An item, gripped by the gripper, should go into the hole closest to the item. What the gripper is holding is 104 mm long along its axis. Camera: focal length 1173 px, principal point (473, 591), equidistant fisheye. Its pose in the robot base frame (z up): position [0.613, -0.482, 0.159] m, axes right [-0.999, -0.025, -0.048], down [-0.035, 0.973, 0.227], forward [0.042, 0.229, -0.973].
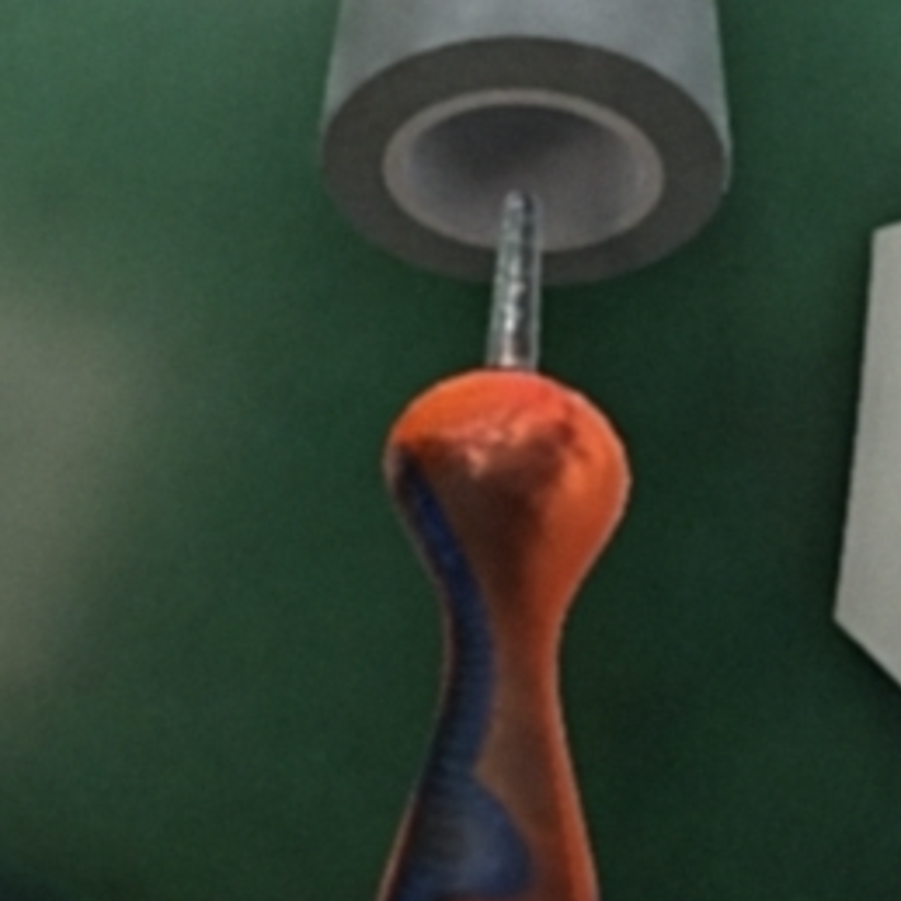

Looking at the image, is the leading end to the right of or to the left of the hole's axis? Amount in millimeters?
0.0 mm
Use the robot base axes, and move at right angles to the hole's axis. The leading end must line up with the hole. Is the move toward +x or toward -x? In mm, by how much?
0.0 mm
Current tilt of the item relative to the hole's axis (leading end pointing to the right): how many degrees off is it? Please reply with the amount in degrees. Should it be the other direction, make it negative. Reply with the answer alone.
+0.7
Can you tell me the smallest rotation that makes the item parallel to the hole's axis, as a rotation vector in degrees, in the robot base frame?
[15, 0, 1]
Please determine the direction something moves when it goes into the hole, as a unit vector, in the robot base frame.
[0.00, -0.85, -0.52]
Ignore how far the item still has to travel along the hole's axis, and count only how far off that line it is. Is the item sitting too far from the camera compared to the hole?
No
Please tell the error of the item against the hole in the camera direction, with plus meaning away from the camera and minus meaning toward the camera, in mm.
-2.5 mm
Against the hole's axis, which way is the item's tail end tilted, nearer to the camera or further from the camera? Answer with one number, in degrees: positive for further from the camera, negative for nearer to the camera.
+15.0
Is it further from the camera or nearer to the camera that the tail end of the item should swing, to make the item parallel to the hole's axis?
nearer
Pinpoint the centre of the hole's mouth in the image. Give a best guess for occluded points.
(523, 177)
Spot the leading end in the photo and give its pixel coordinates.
(522, 197)
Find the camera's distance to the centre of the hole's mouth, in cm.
10.9 cm
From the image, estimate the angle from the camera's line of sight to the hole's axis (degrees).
51.4 deg
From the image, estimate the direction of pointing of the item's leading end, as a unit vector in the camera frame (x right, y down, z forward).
[0.05, -1.00, 0.06]
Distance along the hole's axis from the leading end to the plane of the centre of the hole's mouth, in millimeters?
4.3 mm
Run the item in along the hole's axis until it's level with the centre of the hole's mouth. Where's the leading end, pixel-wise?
(524, 159)
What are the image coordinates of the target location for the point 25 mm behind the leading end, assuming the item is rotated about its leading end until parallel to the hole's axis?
(514, 454)
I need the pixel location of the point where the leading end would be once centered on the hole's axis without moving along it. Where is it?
(522, 214)
